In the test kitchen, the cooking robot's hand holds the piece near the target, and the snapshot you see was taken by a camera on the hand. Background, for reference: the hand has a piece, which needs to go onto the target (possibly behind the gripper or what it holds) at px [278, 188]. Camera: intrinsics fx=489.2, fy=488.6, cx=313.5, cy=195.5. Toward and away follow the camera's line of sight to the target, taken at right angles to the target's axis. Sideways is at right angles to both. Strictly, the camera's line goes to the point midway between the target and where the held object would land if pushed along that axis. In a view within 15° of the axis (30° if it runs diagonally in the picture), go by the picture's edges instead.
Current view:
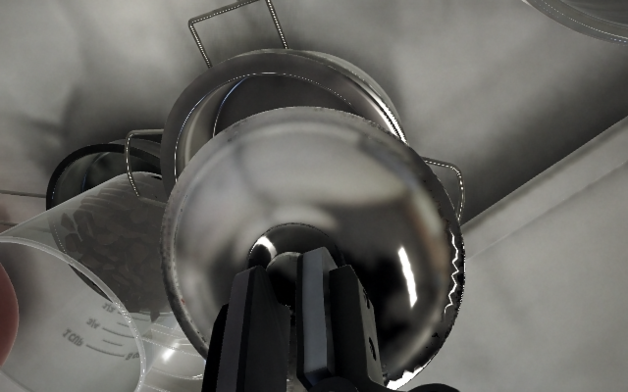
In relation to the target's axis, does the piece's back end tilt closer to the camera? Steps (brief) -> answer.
Leading end at x=303, y=264
10 mm back along its center line: x=296, y=273
If it were straight, that would be at x=294, y=283
The difference has a component of 8.0 px closer to the camera
At about 2.8 px/mm, that's 8.0 / 2.8 = 2.9 mm
Its back end leans asin(2.9 / 10) = 17° that way, so its leading end points farther from the camera
=> Yes
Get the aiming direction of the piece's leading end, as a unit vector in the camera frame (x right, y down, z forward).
[0.19, -0.14, 0.97]
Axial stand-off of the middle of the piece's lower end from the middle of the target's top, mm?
38.0 mm
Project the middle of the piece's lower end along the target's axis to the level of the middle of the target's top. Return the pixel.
x=331, y=207
